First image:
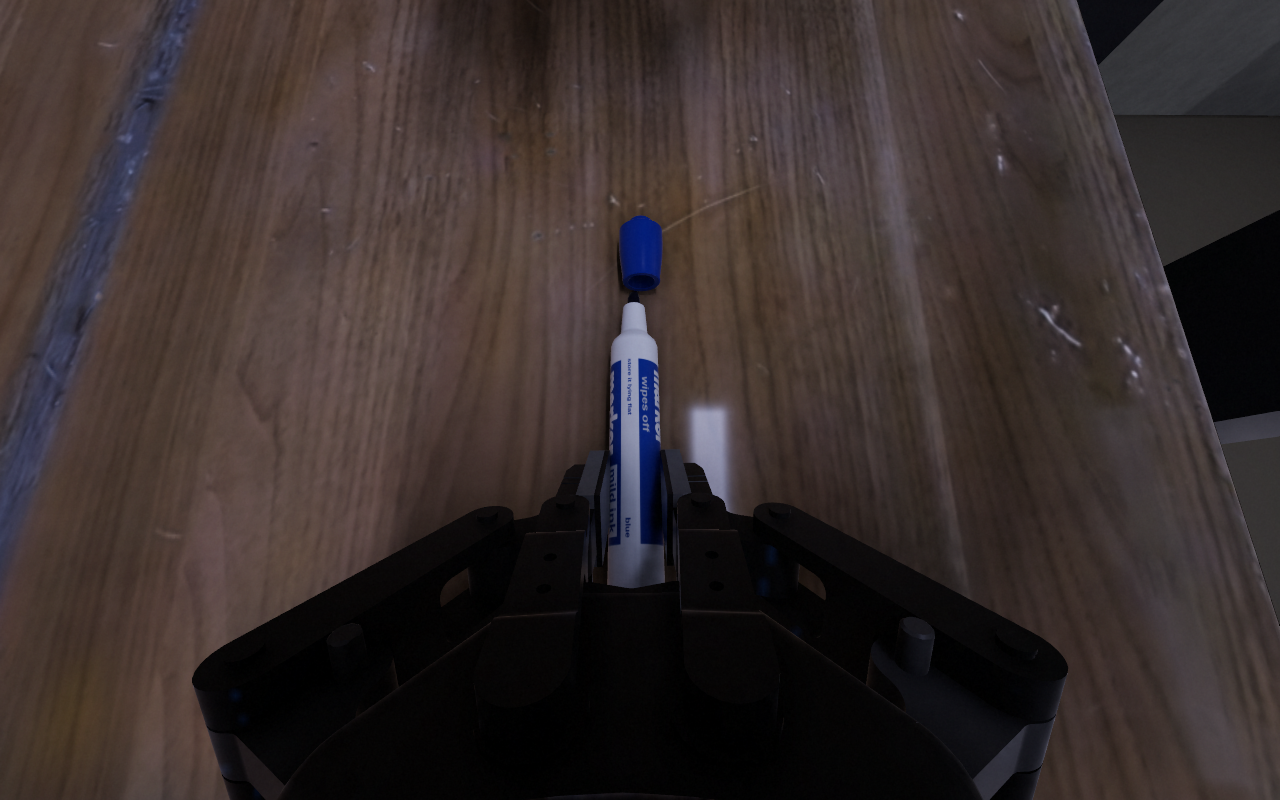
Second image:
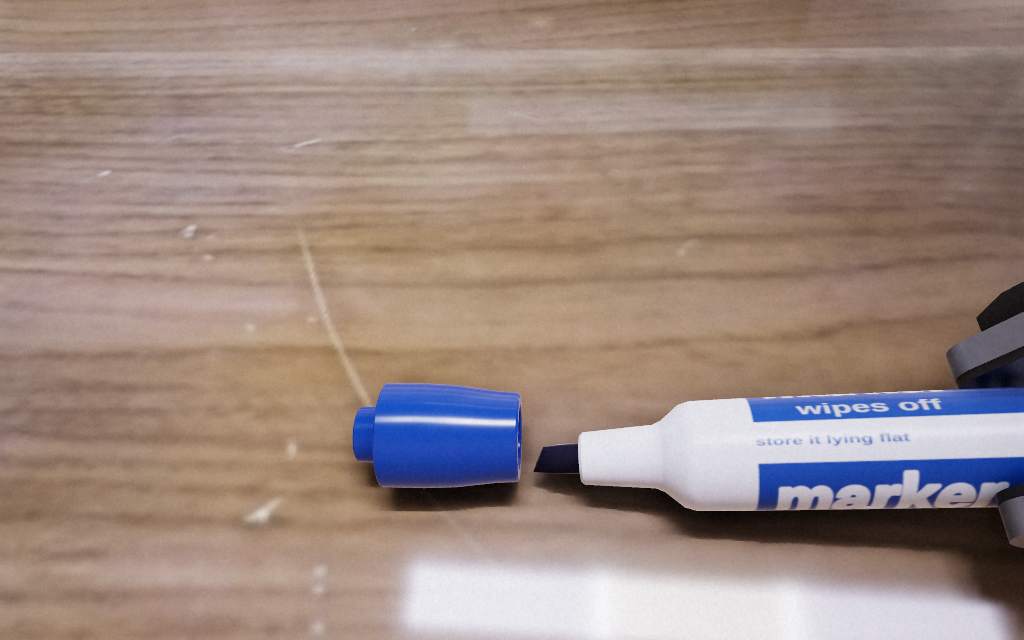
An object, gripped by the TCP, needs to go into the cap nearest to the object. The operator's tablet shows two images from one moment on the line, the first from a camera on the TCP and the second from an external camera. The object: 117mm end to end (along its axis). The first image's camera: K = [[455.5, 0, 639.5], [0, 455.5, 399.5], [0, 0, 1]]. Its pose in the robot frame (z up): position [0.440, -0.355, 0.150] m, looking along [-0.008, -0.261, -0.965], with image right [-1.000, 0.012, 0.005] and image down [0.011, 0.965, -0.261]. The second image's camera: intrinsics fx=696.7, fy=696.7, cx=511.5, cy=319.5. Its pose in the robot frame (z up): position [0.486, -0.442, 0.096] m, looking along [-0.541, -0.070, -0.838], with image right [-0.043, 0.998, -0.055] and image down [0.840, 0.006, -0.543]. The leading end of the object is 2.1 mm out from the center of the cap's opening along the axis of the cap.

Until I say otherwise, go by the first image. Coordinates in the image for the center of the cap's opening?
[641, 282]
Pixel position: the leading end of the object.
[632, 291]
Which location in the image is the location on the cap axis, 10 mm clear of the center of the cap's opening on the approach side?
[641, 304]
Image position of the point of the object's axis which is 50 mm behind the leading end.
[633, 403]
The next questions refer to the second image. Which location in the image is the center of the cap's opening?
[519, 436]
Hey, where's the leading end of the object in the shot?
[531, 464]
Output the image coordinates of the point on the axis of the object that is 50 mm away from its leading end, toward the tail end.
[837, 456]
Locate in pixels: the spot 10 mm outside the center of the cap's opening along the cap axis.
[577, 437]
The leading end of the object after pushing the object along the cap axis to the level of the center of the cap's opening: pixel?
[519, 464]
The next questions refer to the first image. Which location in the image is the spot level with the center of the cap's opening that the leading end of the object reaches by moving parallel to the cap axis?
[632, 286]
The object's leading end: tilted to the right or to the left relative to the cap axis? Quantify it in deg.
0 degrees
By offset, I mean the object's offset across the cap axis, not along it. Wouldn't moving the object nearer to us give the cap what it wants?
Yes
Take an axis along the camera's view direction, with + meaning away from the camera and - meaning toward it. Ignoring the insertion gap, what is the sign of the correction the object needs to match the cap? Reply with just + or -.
-
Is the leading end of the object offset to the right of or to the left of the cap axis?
left
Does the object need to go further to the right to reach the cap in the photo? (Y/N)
Y
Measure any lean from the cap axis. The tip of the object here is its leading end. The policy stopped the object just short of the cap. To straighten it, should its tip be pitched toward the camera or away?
Its tip should be pitched toward the camera.
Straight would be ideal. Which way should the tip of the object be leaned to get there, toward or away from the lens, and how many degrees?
Toward the lens, 7°
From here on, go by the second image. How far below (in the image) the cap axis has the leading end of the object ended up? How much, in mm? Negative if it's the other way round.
5
